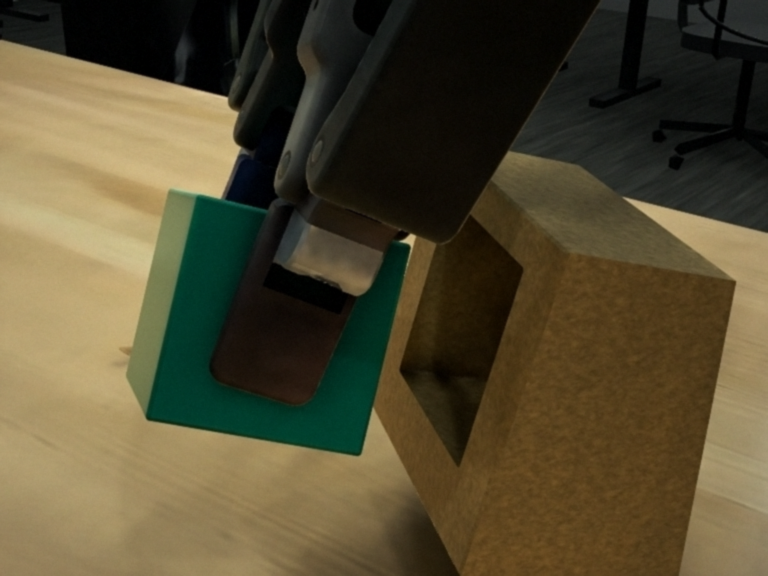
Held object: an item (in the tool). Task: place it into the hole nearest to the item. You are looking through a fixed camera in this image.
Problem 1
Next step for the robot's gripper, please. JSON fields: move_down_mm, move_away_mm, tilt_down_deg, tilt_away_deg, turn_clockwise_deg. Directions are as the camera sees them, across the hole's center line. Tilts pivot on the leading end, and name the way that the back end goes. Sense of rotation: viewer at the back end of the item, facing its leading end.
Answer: {"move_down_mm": -5.3, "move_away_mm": -3.5, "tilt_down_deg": 4, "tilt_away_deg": -1, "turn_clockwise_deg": 16}
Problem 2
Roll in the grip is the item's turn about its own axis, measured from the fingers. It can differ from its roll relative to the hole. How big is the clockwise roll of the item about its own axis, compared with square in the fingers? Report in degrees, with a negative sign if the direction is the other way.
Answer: -10
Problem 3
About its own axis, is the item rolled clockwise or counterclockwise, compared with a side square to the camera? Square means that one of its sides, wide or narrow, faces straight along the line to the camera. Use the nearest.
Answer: clockwise
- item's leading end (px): [356, 335]
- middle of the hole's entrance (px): [454, 325]
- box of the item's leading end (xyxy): [309, 229, 413, 459]
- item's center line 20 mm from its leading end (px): [270, 317]
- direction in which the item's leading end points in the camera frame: [0.92, 0.21, 0.32]
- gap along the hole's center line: 21.5 mm
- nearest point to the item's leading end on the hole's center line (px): [365, 312]
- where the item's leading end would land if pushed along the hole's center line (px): [445, 347]
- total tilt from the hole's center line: 4°
